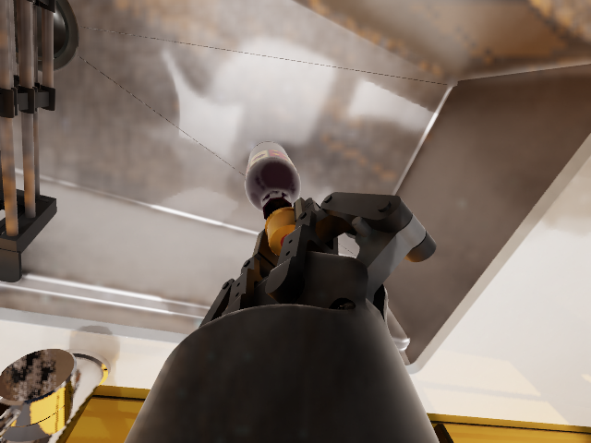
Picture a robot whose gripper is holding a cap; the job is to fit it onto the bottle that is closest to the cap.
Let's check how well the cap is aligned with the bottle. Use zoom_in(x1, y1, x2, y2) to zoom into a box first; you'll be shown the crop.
zoom_in(230, 160, 330, 260)
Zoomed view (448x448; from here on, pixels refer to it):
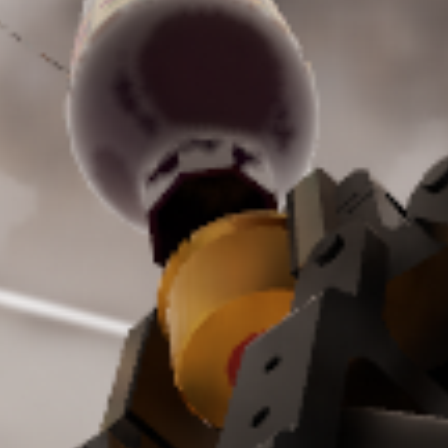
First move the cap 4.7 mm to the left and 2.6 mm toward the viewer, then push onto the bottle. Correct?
No. Tilt the cap's back end 7.2° toward the viewer, pivoting on its leading end. Then make that move, and slide it straight on.
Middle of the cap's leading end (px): (255, 296)
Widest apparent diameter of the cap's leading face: 197 px
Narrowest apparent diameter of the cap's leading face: 162 px
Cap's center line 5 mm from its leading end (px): (259, 313)
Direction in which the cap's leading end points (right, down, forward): [-0.15, -0.52, 0.84]
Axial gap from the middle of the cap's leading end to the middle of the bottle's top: 26.4 mm
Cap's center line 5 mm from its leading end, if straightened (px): (259, 309)
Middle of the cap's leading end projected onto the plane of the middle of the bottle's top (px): (241, 236)
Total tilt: 7.2°
